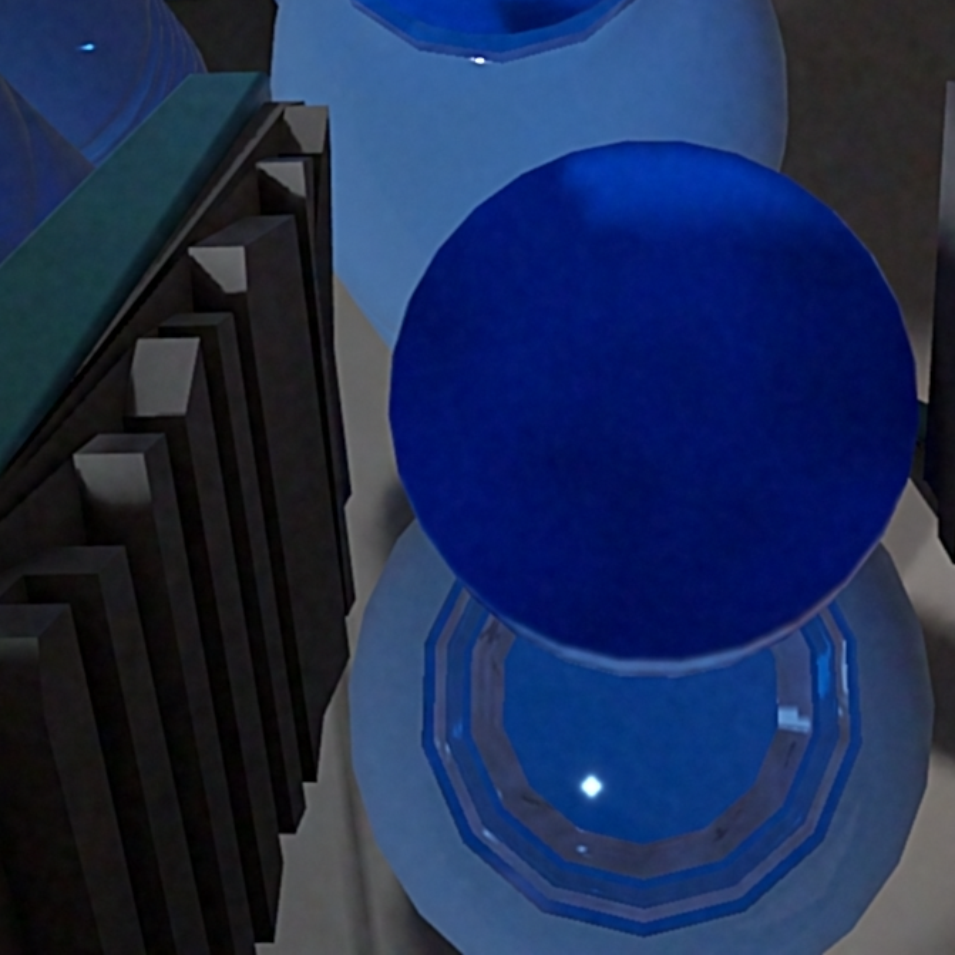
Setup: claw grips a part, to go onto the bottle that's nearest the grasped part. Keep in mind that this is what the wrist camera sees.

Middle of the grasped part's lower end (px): (650, 427)
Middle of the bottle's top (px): (641, 689)
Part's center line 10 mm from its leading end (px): (651, 394)
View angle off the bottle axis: 1°

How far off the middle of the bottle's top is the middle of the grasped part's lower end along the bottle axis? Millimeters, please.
Can't tell exactly from nearly end-on: about 0 to 11 mm. A side view would help.
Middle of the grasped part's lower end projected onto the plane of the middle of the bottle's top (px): (650, 440)
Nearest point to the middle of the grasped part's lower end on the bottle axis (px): (641, 688)

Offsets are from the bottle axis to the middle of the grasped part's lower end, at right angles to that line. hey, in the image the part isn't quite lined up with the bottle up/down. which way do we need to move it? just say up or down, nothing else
down

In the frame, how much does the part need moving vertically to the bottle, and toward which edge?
15.2 mm, toward the bottom edge

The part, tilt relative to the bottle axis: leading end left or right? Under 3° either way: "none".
none
